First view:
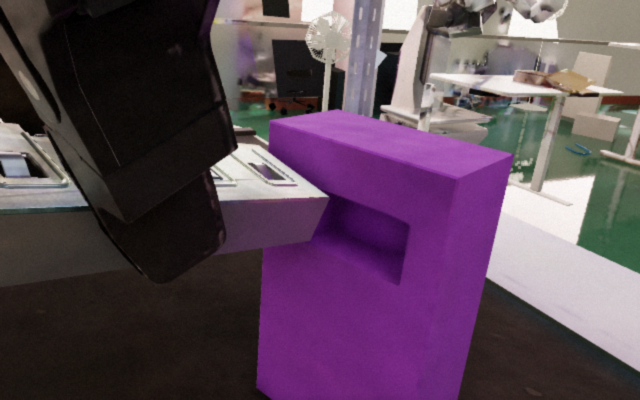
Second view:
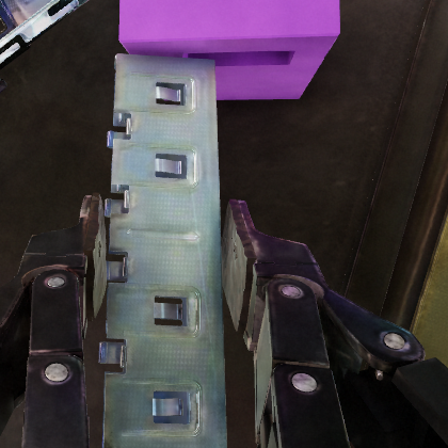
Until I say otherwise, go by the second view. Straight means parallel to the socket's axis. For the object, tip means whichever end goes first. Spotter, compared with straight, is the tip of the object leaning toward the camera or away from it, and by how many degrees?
Away from the camera, 12°
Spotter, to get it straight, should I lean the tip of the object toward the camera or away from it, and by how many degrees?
Toward the camera, 12°
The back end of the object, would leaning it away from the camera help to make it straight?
Yes
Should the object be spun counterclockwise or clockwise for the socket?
Counterclockwise
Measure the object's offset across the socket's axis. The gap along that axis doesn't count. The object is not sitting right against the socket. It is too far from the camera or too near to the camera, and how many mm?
Too near to the camera, by 3.6 mm.
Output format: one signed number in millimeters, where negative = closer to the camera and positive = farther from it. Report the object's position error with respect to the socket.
-3.6
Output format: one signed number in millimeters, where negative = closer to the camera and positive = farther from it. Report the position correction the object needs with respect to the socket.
3.6
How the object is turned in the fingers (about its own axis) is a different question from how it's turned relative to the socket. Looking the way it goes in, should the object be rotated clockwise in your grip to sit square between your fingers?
No
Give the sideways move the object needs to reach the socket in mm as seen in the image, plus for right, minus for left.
+24.2 mm
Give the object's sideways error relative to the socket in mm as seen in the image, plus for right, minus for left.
-24.2 mm
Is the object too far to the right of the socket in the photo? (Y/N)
N
